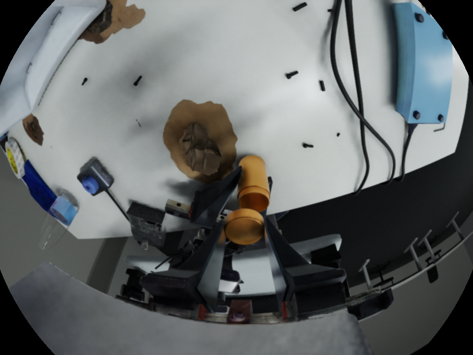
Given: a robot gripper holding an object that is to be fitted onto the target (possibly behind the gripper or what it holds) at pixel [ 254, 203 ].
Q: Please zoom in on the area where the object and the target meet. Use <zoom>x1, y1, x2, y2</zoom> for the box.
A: <zoom>200, 160, 300, 260</zoom>
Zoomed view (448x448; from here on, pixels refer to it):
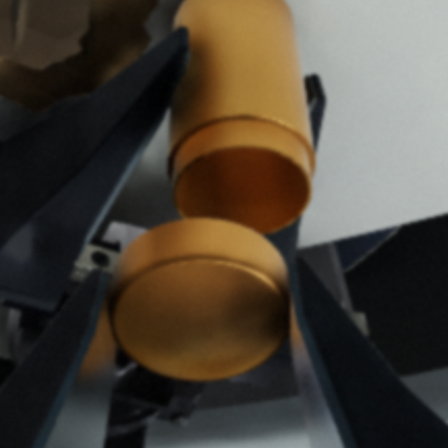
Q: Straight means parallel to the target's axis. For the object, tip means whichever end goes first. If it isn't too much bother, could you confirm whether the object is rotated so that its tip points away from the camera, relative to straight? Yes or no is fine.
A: Yes
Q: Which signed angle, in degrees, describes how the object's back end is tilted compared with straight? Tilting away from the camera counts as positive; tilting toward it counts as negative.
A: -12°
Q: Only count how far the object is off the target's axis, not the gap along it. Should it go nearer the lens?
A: No
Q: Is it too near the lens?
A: Yes
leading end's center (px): (200, 286)
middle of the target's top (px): (242, 194)
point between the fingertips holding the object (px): (199, 281)
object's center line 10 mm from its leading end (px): (200, 323)
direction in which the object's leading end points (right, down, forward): [0.04, -0.47, 0.88]
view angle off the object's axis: 43°
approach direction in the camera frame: [0.04, -0.64, 0.76]
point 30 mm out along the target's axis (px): (246, 310)
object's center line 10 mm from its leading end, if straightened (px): (199, 331)
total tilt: 12°
